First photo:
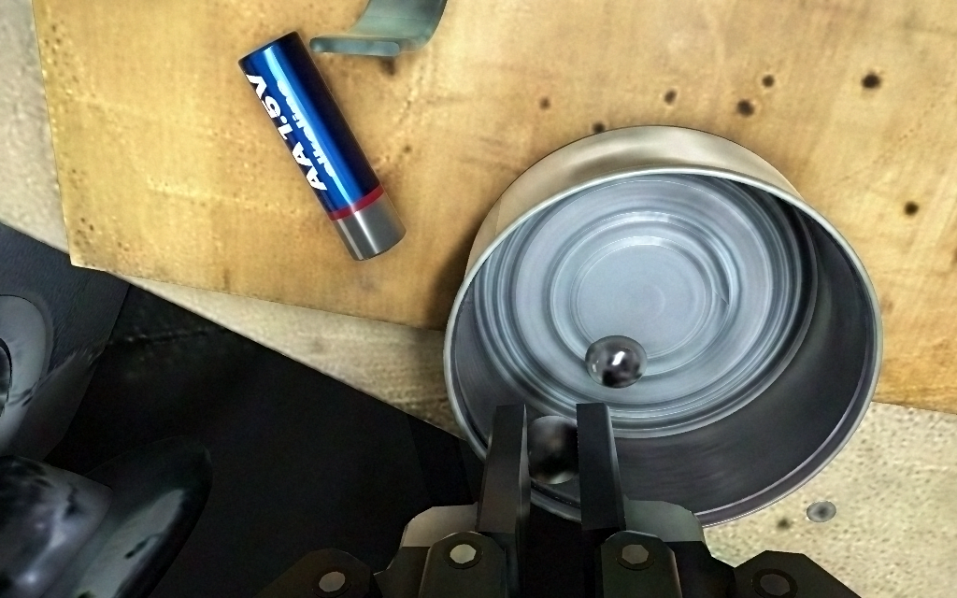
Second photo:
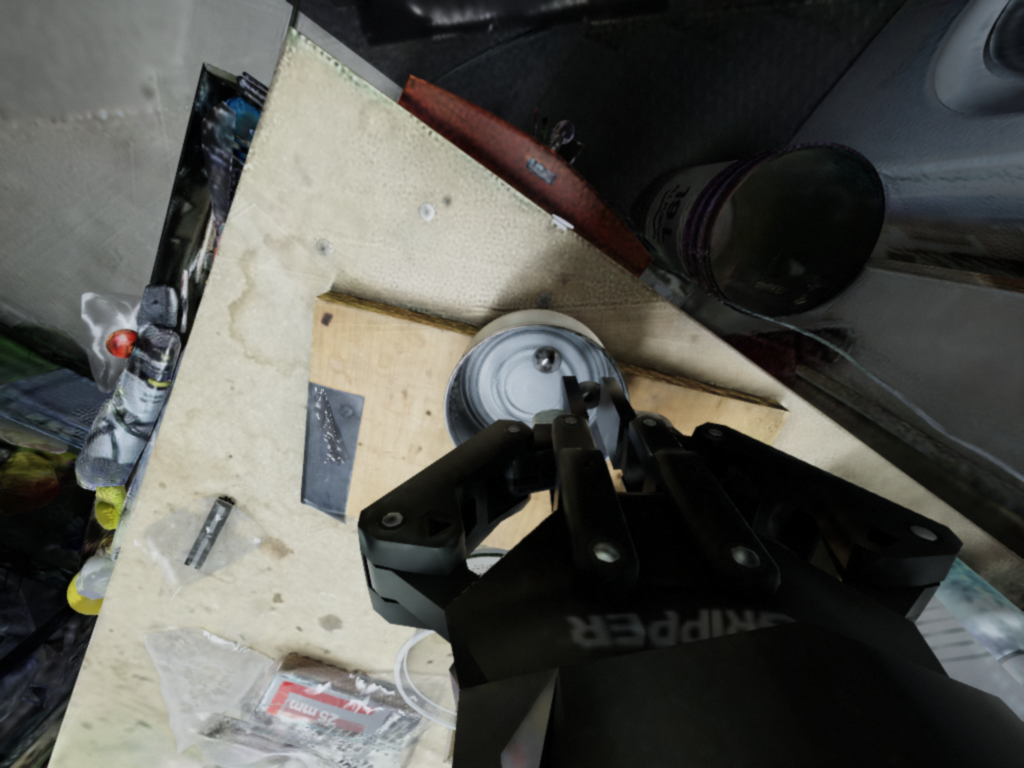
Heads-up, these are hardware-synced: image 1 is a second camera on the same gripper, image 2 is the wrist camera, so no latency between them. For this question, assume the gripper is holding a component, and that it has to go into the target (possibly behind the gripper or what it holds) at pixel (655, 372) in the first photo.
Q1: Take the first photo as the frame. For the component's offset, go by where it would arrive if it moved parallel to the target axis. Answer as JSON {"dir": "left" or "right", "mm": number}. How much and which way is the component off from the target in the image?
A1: {"dir": "left", "mm": 22}
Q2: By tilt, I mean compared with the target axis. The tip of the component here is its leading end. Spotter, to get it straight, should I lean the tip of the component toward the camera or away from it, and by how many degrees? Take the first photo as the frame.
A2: Toward the camera, 11°
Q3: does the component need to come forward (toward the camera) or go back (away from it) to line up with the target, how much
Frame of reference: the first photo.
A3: forward, 12 mm
